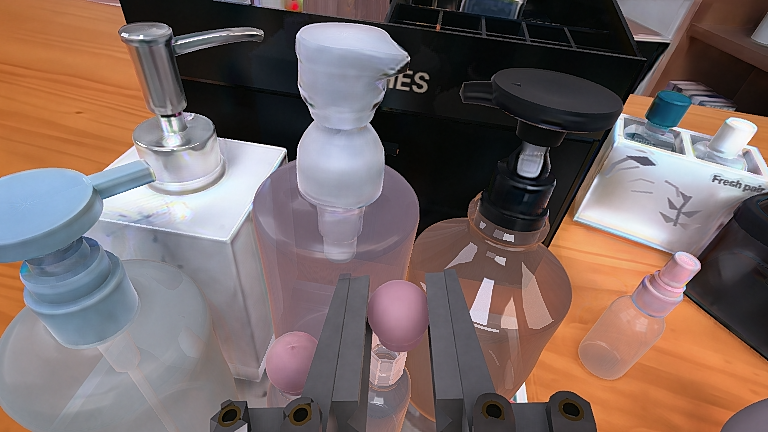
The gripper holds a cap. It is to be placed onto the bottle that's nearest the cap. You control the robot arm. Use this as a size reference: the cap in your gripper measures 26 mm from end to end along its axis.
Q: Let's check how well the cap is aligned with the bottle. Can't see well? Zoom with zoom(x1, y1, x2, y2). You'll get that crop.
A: zoom(350, 250, 490, 390)
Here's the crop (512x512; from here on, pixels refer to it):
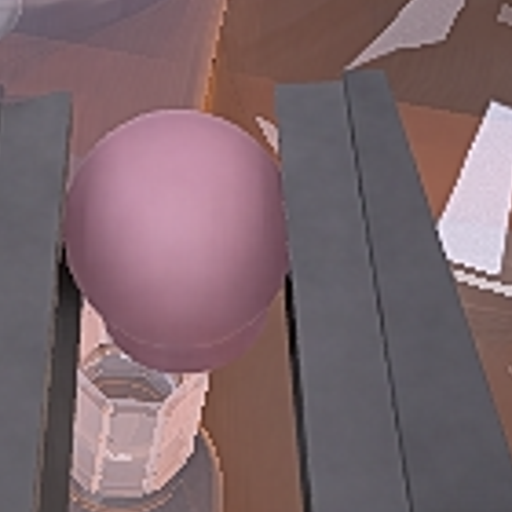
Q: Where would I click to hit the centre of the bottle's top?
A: (136, 342)
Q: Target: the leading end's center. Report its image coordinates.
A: (184, 303)
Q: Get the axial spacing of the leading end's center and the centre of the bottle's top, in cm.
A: 0.86
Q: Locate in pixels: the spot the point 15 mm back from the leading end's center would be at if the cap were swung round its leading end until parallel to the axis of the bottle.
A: (200, 226)
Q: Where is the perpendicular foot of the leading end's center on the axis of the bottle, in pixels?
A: (143, 301)
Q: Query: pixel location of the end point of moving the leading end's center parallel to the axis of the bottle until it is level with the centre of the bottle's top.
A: (176, 343)
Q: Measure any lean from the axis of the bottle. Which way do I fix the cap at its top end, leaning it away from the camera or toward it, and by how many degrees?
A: Toward the camera, 4°
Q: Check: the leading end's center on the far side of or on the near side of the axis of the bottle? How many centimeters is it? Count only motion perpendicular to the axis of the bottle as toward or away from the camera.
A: 0.09 cm to the far side
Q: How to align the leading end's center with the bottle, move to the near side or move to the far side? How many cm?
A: 0.09 cm to the near side
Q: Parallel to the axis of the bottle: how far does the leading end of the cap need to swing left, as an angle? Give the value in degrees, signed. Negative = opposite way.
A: 10
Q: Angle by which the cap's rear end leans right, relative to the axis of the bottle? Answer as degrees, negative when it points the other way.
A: -10
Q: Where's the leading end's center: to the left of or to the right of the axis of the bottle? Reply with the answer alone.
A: Right
